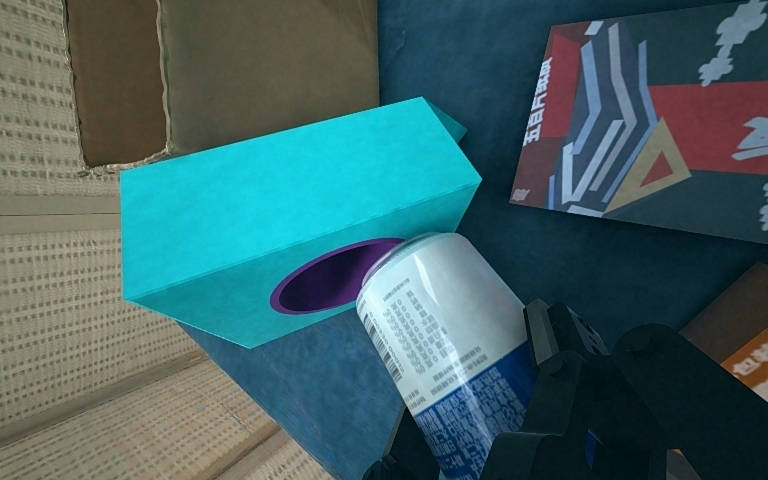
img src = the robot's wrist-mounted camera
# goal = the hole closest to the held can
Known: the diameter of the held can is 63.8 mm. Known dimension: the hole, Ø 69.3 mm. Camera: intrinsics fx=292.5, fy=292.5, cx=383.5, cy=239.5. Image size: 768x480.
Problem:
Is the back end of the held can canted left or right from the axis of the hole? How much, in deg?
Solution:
right, 7°
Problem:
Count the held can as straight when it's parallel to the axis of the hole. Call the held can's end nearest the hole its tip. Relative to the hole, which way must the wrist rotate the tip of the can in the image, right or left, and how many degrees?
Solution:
Right, 7 degrees
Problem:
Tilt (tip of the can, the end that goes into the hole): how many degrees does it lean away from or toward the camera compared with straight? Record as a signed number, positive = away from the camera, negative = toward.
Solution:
4°
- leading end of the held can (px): (403, 264)
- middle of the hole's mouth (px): (347, 280)
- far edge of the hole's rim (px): (360, 296)
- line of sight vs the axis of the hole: 70°
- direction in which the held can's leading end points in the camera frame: [-0.50, -0.73, 0.47]
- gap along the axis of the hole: 5.7 mm
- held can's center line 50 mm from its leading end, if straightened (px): (452, 362)
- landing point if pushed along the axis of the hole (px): (399, 254)
